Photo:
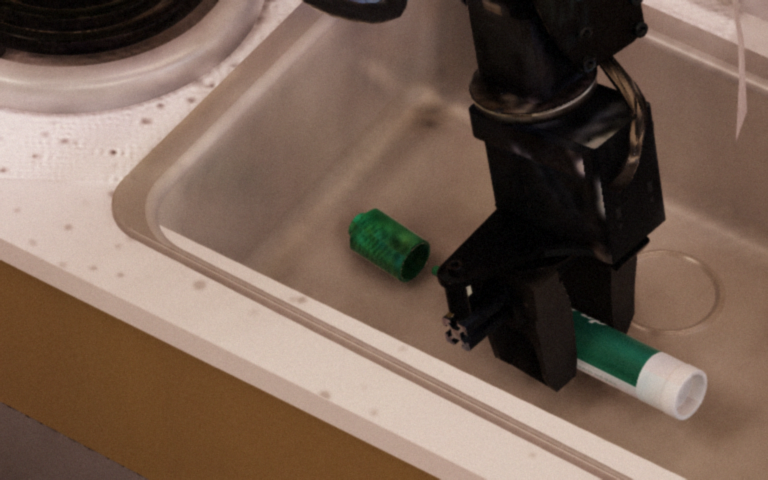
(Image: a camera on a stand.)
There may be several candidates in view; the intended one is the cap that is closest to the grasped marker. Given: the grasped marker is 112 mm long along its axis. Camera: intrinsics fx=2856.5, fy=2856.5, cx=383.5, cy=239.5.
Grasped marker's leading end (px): [433, 269]
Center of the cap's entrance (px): [415, 262]
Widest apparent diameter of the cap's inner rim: 40 px
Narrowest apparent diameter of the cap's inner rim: 18 px
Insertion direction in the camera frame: [-0.75, -0.48, 0.46]
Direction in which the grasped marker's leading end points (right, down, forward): [-0.73, -0.36, 0.58]
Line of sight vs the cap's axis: 63.6°
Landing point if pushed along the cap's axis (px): [418, 259]
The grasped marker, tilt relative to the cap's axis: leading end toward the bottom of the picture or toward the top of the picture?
Down
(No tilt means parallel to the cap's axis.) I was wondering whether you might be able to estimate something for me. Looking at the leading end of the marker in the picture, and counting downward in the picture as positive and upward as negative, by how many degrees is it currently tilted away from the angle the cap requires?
+5.7°
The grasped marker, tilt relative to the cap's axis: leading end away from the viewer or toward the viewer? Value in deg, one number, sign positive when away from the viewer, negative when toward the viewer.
8.4
